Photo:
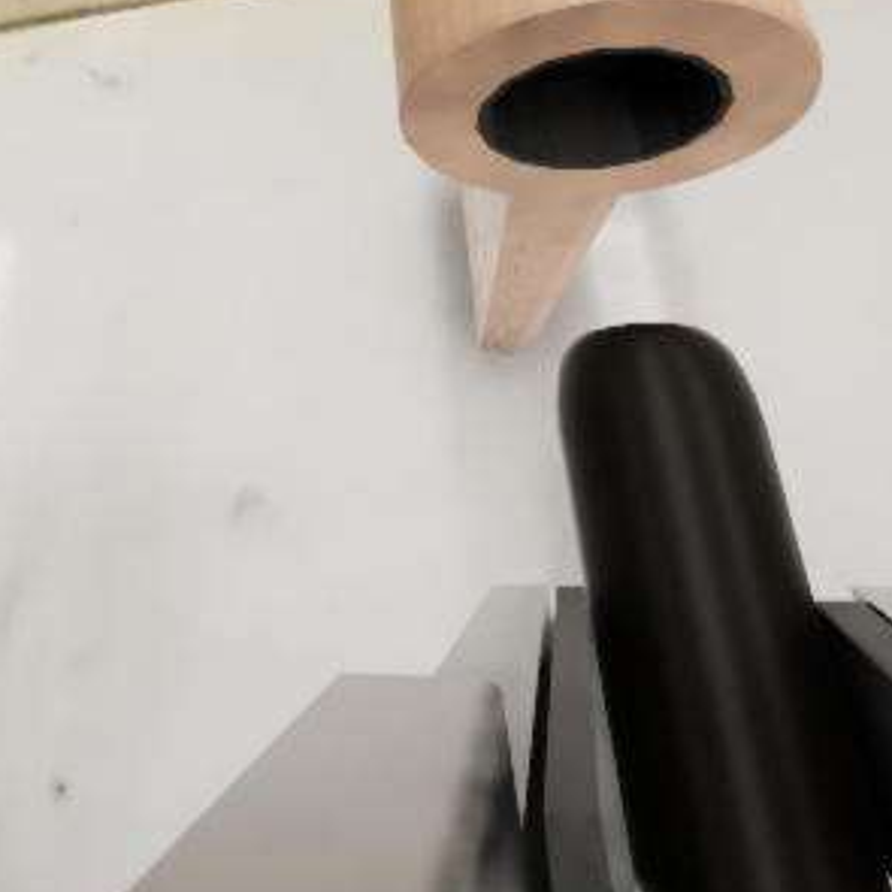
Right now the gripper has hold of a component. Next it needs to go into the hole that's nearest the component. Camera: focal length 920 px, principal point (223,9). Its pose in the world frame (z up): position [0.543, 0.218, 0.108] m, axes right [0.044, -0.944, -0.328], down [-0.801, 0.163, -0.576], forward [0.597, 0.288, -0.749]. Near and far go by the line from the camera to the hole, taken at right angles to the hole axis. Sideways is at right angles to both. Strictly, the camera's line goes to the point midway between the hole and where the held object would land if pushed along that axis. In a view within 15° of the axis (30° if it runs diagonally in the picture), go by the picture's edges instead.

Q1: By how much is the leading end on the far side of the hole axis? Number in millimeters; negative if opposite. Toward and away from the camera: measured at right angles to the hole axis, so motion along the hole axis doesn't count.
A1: +7
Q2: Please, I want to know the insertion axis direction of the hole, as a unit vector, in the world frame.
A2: [1.00, 0.00, 0.00]
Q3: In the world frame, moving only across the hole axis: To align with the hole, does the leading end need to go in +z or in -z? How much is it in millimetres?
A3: +z, 7 mm
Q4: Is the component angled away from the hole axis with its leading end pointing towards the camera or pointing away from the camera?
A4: Away
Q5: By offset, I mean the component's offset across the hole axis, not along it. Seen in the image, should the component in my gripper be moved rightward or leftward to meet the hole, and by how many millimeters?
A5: Rightward, 1 mm
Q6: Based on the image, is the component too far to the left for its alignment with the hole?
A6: Yes
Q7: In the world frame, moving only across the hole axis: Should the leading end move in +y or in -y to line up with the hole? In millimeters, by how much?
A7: 0 mm
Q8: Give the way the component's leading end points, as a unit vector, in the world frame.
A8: [1.00, 0.00, -0.03]
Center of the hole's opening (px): (600,114)
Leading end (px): (638,340)
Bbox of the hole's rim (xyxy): [484, 52, 723, 165]
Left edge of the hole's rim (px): (486,132)
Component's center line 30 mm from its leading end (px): (739,796)
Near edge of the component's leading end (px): (632,313)
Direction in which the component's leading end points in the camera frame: [0.06, -0.78, 0.62]
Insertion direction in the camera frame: [0.05, -0.80, 0.60]
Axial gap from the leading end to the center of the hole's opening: 19 mm
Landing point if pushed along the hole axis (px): (597,148)
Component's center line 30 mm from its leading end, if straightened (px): (737,796)
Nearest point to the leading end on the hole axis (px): (645,314)
